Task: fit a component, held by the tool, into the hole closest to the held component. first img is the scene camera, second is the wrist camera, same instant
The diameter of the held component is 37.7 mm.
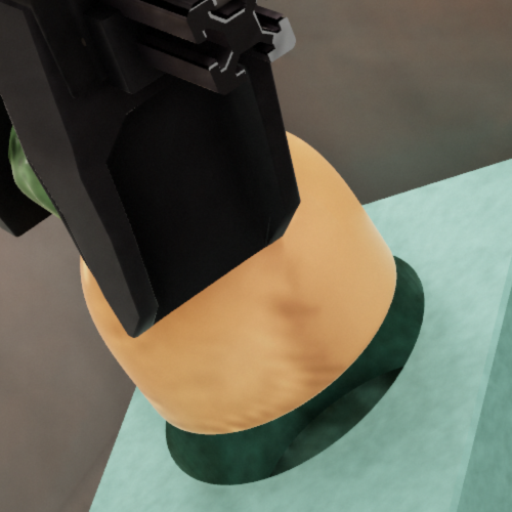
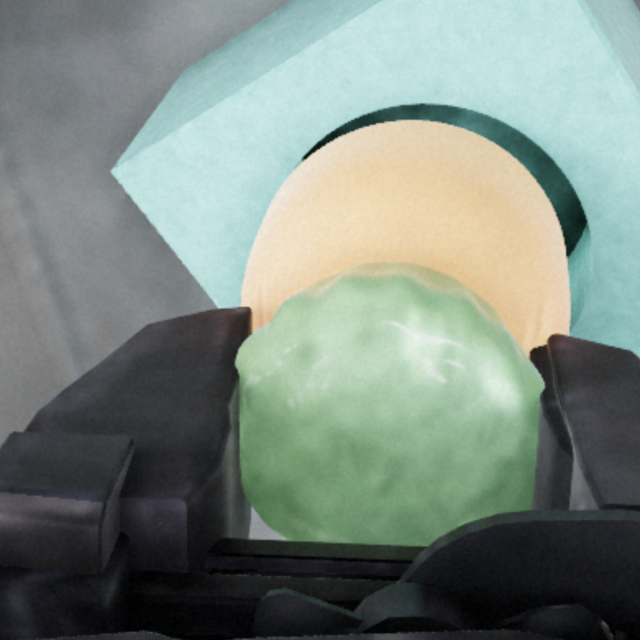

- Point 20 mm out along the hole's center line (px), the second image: [412, 341]
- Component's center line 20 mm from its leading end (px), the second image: [399, 345]
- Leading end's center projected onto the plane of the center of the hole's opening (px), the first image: [290, 355]
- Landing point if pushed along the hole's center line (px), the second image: [417, 248]
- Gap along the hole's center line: 5 mm
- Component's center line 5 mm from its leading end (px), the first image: [252, 304]
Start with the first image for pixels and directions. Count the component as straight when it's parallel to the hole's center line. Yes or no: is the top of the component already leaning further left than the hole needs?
no
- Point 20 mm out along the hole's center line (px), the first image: [207, 261]
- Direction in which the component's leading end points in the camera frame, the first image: [0.51, 0.71, 0.48]
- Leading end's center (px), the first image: [271, 331]
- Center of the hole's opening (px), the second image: [430, 258]
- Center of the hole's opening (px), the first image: [291, 365]
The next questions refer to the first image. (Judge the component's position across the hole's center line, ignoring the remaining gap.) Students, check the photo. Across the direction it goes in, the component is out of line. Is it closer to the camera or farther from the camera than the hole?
Farther
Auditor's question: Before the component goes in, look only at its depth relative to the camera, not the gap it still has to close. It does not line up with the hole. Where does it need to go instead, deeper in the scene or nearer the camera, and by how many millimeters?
Nearer the camera, 2 mm
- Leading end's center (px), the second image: [413, 266]
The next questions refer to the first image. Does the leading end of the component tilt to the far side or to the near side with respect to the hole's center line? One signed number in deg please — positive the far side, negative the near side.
1
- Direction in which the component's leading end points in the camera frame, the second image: [0.09, -0.48, 0.87]
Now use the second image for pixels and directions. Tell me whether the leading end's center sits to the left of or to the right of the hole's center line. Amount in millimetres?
2 mm left
